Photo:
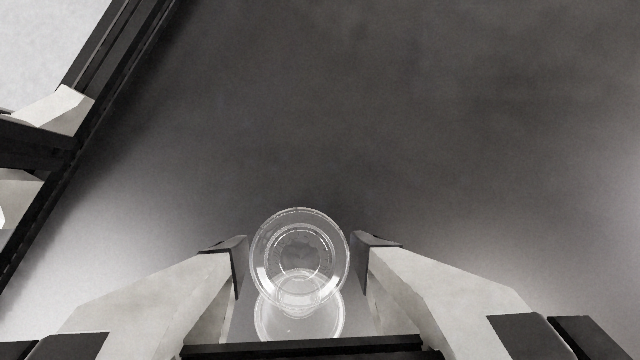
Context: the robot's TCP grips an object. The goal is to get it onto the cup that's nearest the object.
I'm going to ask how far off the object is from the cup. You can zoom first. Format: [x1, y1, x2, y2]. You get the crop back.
[170, 30, 500, 360]
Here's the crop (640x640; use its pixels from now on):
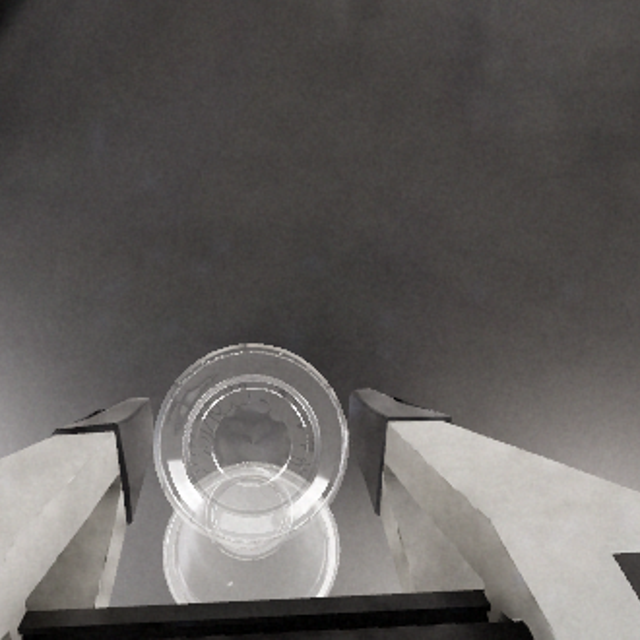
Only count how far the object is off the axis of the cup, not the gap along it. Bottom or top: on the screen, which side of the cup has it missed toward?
top
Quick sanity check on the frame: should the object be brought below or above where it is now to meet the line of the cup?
Below
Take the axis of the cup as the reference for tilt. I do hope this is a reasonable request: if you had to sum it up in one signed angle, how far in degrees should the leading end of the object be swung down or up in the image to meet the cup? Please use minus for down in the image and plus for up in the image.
+8°
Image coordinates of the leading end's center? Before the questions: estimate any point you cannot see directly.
[251, 442]
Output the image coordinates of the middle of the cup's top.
[252, 553]
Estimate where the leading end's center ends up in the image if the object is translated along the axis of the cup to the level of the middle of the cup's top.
[251, 439]
